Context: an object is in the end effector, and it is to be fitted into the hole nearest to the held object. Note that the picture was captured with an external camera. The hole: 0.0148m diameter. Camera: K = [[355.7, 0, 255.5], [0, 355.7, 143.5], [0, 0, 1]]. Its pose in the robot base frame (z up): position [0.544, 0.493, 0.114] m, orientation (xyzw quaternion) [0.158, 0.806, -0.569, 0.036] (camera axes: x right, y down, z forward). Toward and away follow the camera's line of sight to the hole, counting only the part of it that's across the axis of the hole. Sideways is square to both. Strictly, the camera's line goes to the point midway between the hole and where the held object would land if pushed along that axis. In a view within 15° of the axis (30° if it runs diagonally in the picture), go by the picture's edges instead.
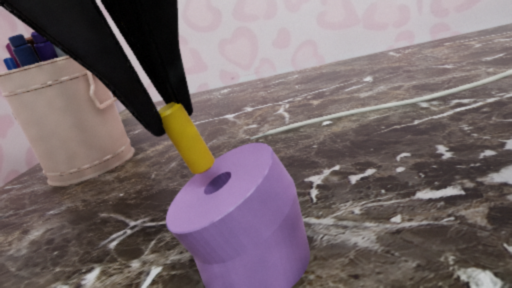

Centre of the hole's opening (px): (217, 182)
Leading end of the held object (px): (204, 167)
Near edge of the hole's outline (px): (221, 188)
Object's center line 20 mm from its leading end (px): (181, 131)
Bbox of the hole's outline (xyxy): [203, 171, 231, 194]
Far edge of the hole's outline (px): (213, 178)
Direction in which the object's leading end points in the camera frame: [0.42, 0.80, 0.42]
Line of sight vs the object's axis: 66°
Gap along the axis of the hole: 8.2 mm
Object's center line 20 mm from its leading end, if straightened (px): (177, 132)
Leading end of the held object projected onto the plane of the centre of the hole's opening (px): (214, 180)
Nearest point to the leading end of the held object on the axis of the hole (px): (206, 169)

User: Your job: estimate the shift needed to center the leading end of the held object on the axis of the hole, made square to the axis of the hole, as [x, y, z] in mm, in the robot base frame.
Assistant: [-0.9, 4.1, 0.4]

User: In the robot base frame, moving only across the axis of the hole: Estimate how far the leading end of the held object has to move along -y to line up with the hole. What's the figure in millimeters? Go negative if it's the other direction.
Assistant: -4.1

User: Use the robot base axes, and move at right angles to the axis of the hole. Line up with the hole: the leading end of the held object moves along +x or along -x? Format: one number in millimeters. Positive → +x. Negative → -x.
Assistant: -0.9

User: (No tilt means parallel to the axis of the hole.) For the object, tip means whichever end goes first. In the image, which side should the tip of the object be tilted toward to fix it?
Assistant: Right

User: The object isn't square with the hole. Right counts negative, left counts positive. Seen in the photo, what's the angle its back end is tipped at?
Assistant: -6°

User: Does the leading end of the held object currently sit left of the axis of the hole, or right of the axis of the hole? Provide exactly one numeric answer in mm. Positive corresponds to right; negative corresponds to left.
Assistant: -0.3

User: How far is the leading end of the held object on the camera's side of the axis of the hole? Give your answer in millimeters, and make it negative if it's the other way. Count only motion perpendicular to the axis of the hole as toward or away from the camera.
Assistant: -4.2

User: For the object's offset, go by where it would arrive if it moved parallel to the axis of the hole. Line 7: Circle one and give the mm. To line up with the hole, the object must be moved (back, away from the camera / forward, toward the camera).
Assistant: Forward, toward the camera, 4.2 mm

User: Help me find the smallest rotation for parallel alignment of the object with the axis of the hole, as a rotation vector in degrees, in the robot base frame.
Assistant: [4, 6, -1]
